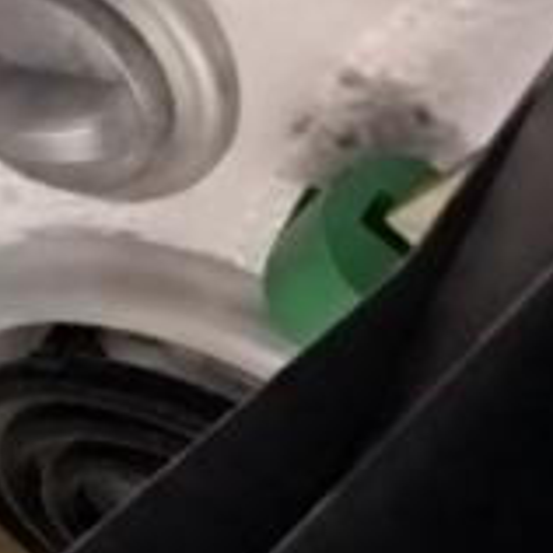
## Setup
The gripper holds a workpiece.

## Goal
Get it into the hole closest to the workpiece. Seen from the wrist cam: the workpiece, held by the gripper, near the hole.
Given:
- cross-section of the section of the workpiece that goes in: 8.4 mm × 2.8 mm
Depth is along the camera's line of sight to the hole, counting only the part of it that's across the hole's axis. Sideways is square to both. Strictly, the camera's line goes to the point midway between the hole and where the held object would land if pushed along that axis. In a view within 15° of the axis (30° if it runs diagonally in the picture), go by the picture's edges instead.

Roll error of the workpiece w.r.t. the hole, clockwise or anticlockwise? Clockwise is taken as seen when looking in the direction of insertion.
clockwise

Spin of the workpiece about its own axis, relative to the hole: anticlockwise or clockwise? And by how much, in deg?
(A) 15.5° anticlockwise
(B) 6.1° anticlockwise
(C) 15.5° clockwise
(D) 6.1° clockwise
D

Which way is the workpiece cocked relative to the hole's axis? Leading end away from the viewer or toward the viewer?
away

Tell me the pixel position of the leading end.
(411, 231)

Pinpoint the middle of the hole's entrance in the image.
(404, 232)

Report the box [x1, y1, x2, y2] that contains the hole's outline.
[358, 188, 449, 277]

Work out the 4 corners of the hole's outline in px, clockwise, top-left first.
(380, 188), (449, 243), (429, 277), (358, 221)

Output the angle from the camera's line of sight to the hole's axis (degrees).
31.8°

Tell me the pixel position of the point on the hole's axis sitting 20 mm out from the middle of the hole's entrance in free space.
(484, 173)

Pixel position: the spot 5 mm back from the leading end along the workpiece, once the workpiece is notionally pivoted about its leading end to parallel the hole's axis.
(429, 217)

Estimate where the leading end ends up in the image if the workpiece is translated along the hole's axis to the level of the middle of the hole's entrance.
(407, 234)
